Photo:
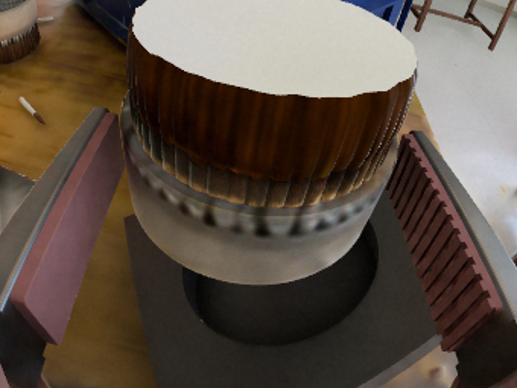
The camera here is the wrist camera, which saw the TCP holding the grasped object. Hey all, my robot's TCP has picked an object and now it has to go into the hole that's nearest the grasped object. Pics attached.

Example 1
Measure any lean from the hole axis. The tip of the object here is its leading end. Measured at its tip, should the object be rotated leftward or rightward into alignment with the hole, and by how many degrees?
Rightward, 19°
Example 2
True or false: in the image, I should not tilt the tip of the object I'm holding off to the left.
True
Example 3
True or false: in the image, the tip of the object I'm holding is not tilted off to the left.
False
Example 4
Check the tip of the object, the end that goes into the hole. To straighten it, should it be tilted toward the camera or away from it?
Toward the camera
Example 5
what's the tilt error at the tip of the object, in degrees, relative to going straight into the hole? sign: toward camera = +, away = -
-8°
